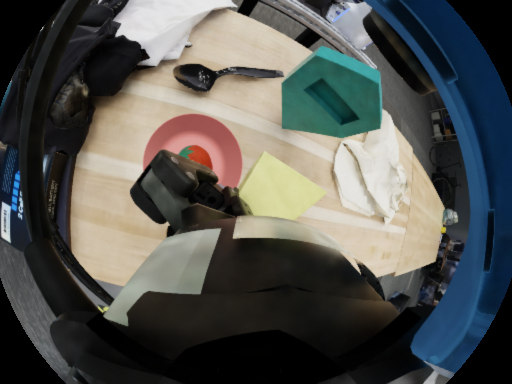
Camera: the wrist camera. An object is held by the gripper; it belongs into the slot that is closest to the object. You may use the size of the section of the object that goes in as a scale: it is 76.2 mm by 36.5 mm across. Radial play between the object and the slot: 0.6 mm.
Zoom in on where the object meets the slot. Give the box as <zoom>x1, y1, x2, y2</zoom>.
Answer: <zoom>200, 30, 470, 300</zoom>
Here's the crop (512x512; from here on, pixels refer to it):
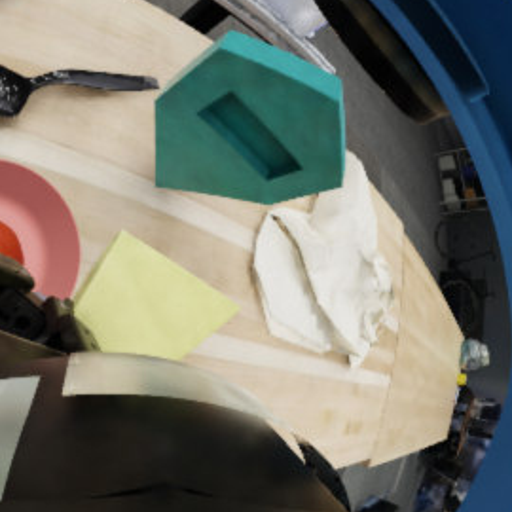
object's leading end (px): (171, 277)
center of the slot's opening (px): (251, 140)
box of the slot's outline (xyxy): [195, 90, 303, 181]
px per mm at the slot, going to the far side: 1.0
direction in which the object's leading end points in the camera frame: [0.45, -0.86, 0.22]
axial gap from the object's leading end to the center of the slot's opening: 121.7 mm
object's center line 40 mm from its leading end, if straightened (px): (139, 343)
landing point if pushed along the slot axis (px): (236, 128)
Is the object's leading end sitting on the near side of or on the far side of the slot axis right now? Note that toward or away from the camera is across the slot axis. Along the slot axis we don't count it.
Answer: near side
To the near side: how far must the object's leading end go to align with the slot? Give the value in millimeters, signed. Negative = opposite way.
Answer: -4.8
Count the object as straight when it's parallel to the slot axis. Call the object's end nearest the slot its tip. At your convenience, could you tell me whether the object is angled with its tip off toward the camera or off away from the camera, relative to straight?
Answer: Away
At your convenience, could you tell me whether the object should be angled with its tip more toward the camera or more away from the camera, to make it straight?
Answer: Toward
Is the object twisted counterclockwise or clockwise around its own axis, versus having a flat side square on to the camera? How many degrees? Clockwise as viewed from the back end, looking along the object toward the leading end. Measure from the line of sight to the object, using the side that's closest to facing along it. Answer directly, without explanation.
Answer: clockwise, 18.2°
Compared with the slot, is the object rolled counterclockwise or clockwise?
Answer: counterclockwise
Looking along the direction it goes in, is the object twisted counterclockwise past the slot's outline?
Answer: Yes.
